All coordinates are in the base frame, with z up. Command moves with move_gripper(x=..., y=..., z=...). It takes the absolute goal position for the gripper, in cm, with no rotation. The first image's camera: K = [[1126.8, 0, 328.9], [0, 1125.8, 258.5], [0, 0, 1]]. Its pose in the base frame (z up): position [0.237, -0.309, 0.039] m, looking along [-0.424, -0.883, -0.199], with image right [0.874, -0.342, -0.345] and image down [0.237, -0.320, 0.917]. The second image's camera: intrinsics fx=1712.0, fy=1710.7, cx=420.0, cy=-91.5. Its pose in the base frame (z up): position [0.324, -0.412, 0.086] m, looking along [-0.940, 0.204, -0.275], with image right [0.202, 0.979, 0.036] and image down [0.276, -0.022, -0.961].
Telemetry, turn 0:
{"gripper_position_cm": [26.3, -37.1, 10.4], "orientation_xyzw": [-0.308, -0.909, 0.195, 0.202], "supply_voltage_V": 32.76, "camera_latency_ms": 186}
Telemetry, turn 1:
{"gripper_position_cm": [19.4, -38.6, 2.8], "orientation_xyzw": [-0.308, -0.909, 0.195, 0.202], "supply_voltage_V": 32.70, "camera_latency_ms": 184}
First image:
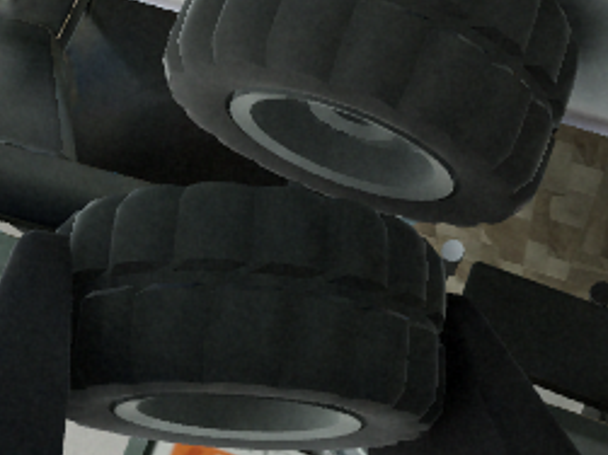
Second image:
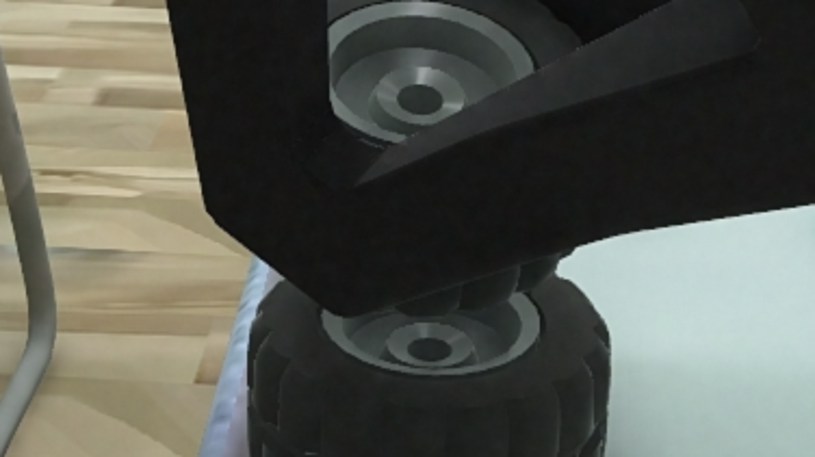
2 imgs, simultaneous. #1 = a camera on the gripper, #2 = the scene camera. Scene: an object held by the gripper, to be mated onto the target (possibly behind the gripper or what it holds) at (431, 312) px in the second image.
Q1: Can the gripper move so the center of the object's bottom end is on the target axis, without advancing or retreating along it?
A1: move_gripper(x=19.9, y=-38.5, z=2.8)

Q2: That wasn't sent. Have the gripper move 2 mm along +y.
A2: move_gripper(x=19.4, y=-38.4, z=2.8)
